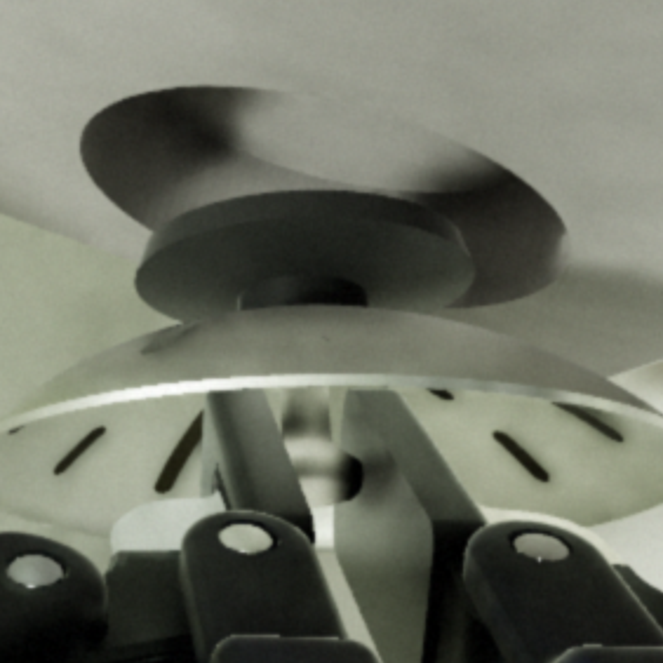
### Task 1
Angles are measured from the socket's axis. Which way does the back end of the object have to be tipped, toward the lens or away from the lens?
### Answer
Away from the lens
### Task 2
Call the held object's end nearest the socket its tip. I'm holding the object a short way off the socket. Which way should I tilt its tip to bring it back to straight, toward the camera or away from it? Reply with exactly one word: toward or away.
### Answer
toward
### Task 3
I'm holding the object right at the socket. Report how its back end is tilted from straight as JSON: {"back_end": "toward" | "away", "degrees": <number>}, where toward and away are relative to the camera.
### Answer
{"back_end": "toward", "degrees": 2}
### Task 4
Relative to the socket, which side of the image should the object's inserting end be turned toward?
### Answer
Right
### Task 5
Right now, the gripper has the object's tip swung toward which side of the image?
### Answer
Left
